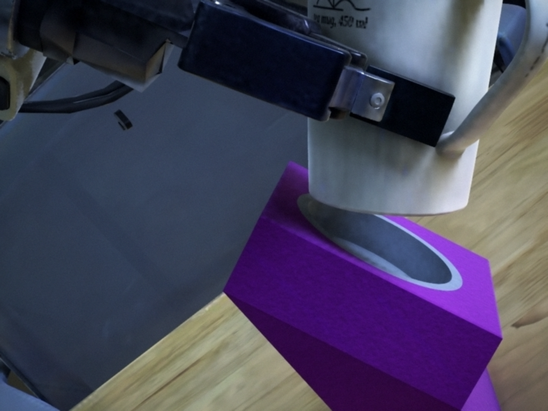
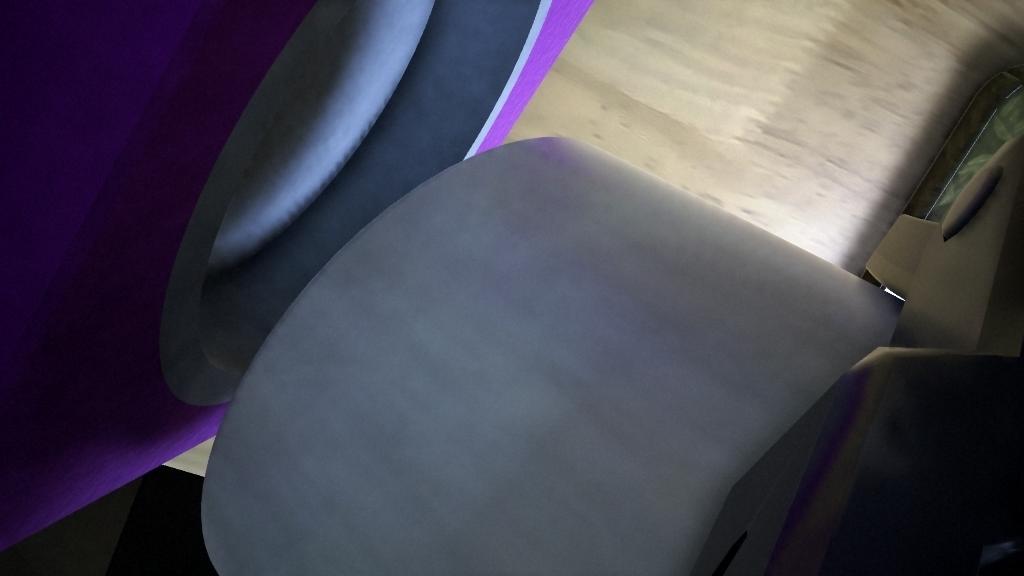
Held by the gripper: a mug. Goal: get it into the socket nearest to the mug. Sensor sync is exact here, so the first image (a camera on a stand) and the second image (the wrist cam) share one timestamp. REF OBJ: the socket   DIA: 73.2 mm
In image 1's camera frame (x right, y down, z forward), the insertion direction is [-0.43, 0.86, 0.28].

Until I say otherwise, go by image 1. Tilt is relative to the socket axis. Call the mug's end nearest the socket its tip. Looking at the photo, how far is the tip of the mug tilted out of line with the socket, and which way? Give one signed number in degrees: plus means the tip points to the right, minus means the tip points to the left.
23°
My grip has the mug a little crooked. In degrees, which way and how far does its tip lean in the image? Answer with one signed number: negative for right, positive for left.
-23°
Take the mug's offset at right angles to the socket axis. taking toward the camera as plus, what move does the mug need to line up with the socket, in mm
-20.0 mm
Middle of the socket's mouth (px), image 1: [380, 240]
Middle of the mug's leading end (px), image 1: [387, 199]
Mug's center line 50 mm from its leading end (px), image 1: [396, 83]
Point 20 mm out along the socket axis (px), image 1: [400, 202]
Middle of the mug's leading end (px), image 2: [445, 375]
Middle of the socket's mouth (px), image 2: [397, 149]
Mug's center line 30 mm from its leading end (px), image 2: [625, 536]
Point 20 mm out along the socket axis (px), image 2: [519, 233]
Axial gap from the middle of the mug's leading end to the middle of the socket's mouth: 23.1 mm
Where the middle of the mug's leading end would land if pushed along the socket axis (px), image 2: [301, 271]
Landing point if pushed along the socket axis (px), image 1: [363, 244]
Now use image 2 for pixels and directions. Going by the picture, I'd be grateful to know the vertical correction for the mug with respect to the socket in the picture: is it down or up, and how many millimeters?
Up, 20.6 mm
